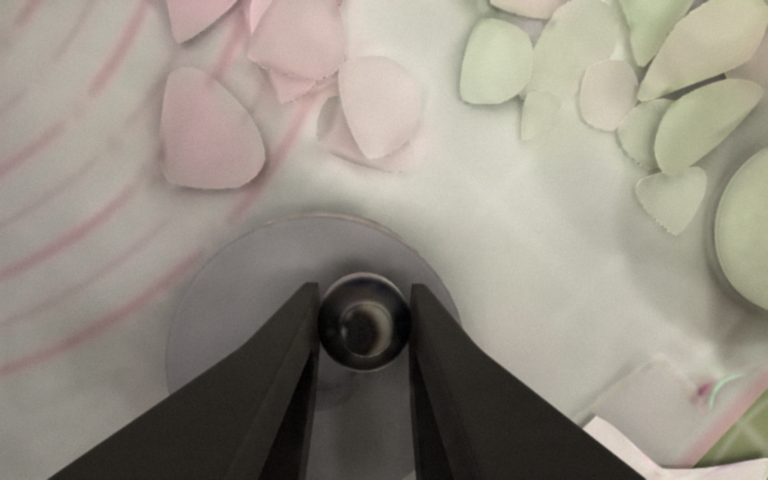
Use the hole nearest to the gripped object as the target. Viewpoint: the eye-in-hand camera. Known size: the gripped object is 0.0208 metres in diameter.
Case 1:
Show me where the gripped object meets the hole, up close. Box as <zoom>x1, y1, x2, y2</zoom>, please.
<zoom>180, 150, 510, 480</zoom>
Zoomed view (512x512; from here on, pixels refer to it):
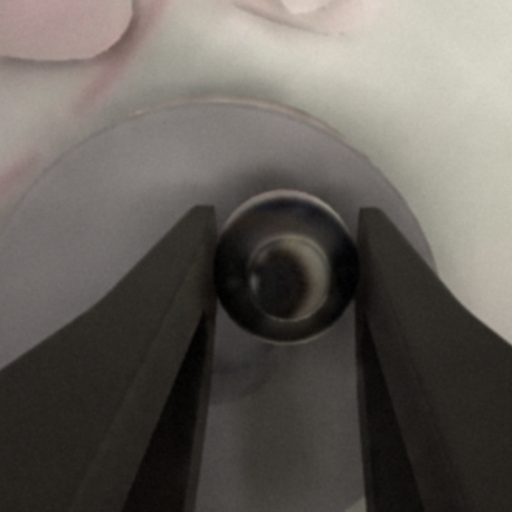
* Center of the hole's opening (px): (214, 335)
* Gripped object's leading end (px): (284, 259)
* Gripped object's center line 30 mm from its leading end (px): (288, 278)
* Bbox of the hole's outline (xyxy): [141, 264, 286, 404]
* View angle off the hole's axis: 19.8 degrees
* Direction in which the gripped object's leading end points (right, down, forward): [-0.06, 0.07, 1.00]
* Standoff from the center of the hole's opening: 4.2 mm
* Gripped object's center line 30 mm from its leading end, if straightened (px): (289, 324)
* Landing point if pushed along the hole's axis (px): (283, 252)
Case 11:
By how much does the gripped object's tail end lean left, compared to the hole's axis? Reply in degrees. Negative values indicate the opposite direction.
0.9
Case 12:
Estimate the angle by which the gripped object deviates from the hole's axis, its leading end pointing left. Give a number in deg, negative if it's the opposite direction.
-0.9
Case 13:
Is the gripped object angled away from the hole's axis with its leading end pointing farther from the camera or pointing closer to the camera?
Farther
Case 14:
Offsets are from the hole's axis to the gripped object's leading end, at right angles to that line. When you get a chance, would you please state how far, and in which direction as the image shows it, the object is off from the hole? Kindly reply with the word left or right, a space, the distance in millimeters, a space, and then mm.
right 9.8 mm
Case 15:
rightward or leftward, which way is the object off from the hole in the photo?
rightward
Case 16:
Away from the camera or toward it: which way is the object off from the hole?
toward
